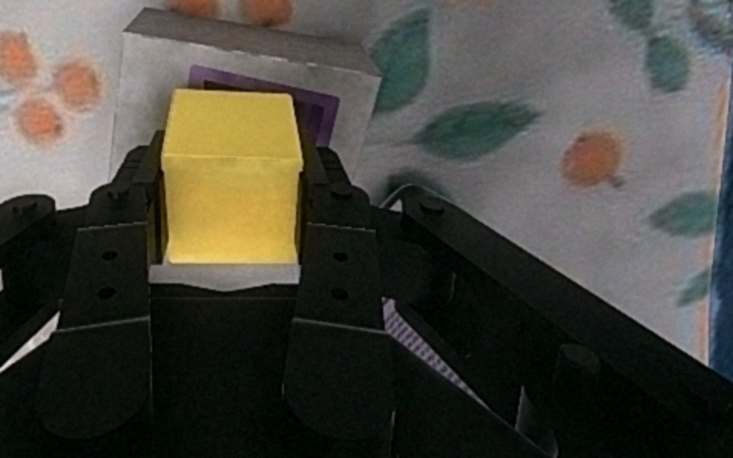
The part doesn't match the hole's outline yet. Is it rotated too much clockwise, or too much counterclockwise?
It's rotated too much counterclockwise.

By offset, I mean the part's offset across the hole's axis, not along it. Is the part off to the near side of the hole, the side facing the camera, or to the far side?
near

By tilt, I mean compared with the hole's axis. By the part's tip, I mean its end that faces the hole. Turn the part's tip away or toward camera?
away

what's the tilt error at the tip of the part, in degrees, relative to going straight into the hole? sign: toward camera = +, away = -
+6°

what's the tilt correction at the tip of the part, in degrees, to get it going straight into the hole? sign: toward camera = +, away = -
-6°

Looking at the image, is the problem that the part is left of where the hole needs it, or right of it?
It's left of it.

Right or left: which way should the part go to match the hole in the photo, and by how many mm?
Right, 6.5 mm
